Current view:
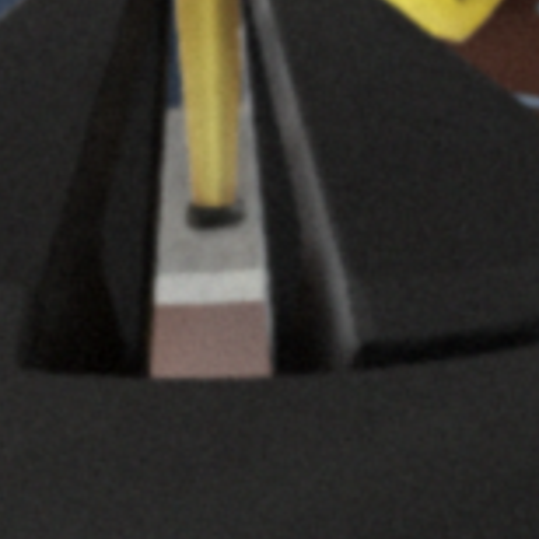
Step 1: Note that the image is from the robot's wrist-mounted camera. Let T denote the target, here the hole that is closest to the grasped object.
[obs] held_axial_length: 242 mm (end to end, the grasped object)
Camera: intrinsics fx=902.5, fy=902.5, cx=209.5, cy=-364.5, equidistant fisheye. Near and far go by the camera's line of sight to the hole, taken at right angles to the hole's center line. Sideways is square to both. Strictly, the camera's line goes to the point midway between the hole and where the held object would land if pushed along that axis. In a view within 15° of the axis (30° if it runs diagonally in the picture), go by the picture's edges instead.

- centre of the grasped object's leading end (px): (214, 197)
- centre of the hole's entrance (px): (216, 212)
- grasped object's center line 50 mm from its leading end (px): (211, 120)
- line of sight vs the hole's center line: 31 degrees
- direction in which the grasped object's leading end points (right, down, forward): [0.01, 0.80, 0.59]
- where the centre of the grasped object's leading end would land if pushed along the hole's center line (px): (226, 221)
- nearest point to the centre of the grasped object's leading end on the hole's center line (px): (203, 187)

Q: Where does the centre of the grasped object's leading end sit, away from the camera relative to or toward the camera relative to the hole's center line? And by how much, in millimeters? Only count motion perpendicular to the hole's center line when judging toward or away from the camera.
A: toward, 3.9 mm

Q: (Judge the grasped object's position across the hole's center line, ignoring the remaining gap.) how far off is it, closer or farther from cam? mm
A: closer, 3.9 mm

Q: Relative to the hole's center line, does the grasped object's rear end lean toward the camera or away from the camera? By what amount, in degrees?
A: toward, 15 degrees

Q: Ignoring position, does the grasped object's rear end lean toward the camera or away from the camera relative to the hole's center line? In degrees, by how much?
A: toward, 15 degrees

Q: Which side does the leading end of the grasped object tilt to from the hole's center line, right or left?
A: left

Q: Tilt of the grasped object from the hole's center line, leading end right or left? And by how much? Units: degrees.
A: left, 7 degrees
